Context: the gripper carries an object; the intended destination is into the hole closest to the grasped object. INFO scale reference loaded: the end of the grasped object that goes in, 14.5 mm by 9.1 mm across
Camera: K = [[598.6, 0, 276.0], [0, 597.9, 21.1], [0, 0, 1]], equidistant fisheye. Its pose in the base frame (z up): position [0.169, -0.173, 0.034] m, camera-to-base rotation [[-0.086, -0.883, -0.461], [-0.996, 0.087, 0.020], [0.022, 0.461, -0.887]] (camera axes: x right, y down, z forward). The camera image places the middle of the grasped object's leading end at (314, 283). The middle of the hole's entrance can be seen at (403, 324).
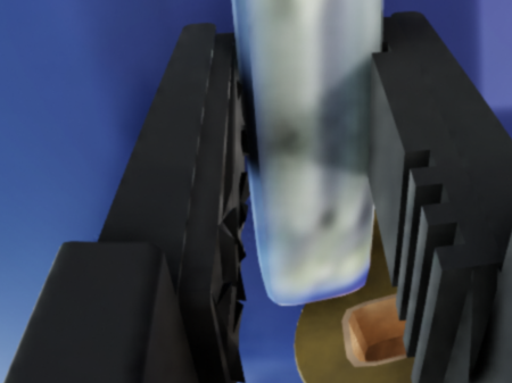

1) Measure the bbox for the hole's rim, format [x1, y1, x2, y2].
[346, 282, 464, 366]
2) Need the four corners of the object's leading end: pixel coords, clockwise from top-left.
(263, 270), (350, 253), (366, 295), (274, 314)
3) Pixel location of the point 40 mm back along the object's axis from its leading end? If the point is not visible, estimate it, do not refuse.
(304, 29)
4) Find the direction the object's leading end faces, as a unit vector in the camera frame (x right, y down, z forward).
[0.06, 0.90, 0.44]
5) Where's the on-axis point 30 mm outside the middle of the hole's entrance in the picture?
(357, 186)
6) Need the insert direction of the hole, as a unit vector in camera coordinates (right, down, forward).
[0.31, 0.84, 0.44]
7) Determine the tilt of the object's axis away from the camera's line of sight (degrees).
39°
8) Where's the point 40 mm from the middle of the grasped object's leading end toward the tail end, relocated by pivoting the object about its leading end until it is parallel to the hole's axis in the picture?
(207, 51)
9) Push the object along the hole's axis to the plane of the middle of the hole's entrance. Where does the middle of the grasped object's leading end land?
(329, 314)
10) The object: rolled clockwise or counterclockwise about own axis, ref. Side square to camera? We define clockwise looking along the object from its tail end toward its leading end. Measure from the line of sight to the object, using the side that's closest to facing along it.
counterclockwise
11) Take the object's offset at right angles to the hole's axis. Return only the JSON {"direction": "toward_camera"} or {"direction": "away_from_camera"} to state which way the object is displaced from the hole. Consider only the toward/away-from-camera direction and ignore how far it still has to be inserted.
{"direction": "away_from_camera"}
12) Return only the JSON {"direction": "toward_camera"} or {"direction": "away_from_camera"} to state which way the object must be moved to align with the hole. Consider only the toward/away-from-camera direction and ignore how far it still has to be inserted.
{"direction": "toward_camera"}
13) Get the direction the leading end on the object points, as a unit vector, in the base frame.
[-1.00, 0.03, 0.03]
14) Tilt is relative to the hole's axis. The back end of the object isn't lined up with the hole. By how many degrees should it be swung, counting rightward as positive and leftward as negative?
-15°
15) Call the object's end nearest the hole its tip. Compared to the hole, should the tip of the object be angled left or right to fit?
Right.
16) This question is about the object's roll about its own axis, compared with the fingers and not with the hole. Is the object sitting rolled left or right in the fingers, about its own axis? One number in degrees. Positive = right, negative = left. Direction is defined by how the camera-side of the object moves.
9
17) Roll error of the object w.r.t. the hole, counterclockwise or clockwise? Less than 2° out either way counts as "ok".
counterclockwise
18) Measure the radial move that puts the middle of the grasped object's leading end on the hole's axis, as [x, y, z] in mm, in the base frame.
[2.4, -10.3, 4.7]
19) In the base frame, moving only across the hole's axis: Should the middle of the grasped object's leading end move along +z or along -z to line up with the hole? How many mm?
+z, 4.7 mm
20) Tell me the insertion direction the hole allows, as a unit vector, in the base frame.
[-0.97, -0.22, 0.00]
